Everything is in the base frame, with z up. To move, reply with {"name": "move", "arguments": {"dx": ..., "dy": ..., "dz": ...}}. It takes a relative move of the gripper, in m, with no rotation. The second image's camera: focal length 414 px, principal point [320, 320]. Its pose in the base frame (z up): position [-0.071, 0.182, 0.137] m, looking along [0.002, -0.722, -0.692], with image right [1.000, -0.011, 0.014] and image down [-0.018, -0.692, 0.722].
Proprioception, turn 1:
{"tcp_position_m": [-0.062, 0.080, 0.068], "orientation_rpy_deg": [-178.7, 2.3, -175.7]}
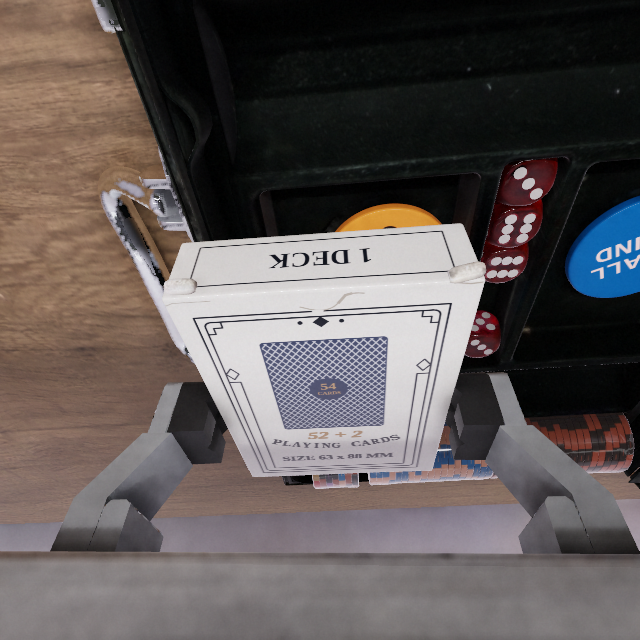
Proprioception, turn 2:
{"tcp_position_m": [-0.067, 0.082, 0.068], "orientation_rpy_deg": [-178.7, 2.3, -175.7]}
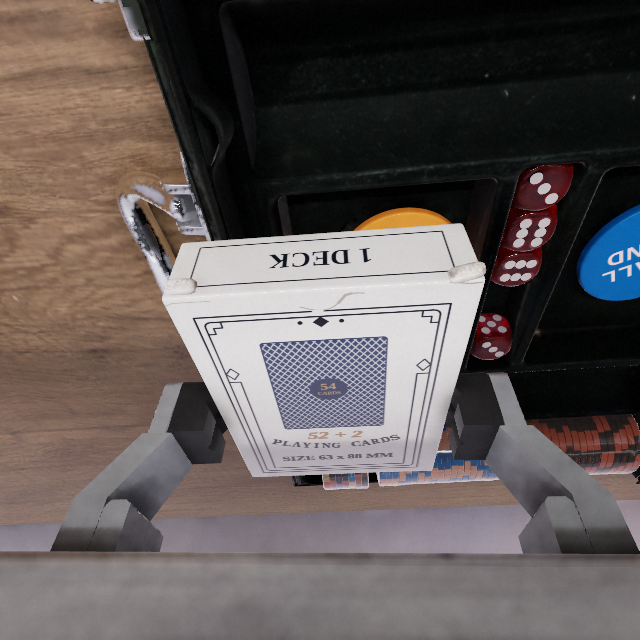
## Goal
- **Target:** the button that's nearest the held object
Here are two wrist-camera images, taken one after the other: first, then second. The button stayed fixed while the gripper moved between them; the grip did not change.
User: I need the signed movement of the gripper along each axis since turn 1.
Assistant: [-0.005, 0.002, 0.000]

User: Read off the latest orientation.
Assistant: [-178.7, 2.3, -175.7]

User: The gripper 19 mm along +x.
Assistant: {"name": "move", "arguments": {"dx": 0.019, "dy": 0.000, "dz": 0.000}}
